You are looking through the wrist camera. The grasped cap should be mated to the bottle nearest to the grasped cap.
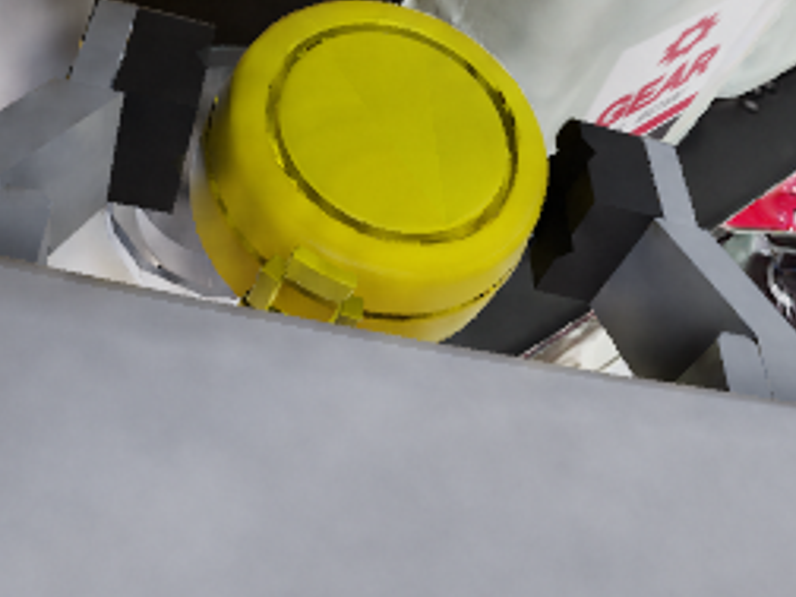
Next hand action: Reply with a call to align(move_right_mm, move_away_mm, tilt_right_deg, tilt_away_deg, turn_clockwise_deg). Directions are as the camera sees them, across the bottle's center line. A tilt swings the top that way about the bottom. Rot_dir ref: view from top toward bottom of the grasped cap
align(-17.5, 10.4, -8, -11, 0)
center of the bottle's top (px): [232, 158]
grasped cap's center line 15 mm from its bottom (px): [385, 146]
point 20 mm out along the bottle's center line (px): [233, 97]
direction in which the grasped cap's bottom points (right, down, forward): [-0.36, 0.48, 0.80]
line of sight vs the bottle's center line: 23.3°
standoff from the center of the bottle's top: 14.3 mm
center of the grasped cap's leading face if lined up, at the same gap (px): [233, 116]
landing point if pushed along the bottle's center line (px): [339, 242]
